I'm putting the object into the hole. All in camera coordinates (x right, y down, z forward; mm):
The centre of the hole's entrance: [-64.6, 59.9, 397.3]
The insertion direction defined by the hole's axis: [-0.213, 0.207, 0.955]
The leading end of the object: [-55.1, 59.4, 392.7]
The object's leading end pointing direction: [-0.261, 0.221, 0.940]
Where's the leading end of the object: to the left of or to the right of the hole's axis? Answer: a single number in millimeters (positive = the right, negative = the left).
8

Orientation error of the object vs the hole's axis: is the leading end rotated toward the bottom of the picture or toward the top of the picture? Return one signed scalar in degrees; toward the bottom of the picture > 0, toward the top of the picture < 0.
1

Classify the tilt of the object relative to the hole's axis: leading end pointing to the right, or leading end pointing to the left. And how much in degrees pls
left, 3°
